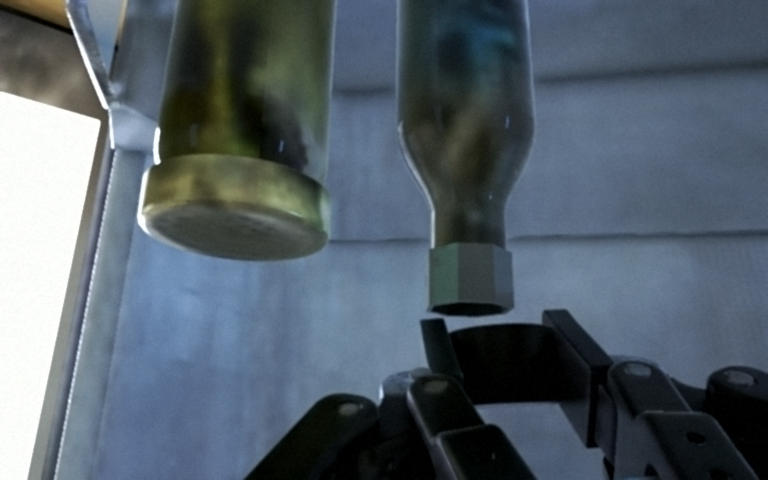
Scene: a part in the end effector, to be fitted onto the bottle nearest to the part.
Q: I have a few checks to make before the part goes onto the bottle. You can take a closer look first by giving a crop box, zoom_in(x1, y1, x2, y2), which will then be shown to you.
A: zoom_in(340, 210, 610, 480)
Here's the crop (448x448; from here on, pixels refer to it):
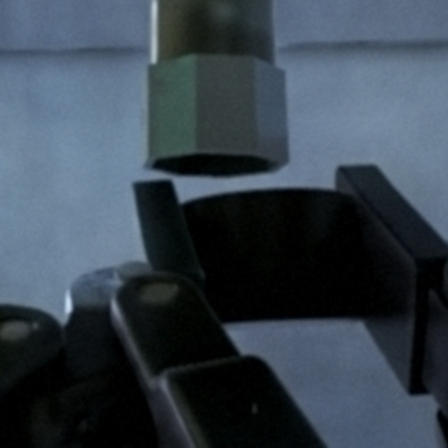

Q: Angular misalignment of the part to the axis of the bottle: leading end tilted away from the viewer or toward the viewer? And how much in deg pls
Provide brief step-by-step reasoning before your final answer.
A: If it were straight, the part would be seen about 82° from end-on
It's seen about 81° from end-on
Its back end leans 82 - 81 = 1° toward the viewer, so its leading end points away from the viewer
So: 1 degree away

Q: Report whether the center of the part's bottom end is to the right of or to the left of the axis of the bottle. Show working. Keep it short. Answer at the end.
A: Leading end at (262, 203), bottle at (213, 166)
Gap along the axis ≈ 6.5 mm
Pushed straight on, it lands at (260, 165)
Its miss has a component of 47.3 px to the right
Scale that way ≈ 5.89 px/mm
Offset = 47.3 / 5.89 = 8.0 mm
So: Right

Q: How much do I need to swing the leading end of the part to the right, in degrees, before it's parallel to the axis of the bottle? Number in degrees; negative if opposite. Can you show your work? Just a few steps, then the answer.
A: Leading end at (262, 203)
20 mm back along its center line: (275, 326)
If it were straight, that would be at (267, 326)
The difference has a component of 7.2 px to the right
At about 6.26 px/mm, that's 7.2 / 6.26 = 1.2 mm
Its back end leans asin(1.2 / 20) = 3° that way, so its leading end points to the left
So: +3
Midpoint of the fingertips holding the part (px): (251, 227)
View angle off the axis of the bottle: 80 degrees
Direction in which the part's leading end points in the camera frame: [-0.04, -0.95, 0.32]
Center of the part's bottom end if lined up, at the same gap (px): (214, 203)
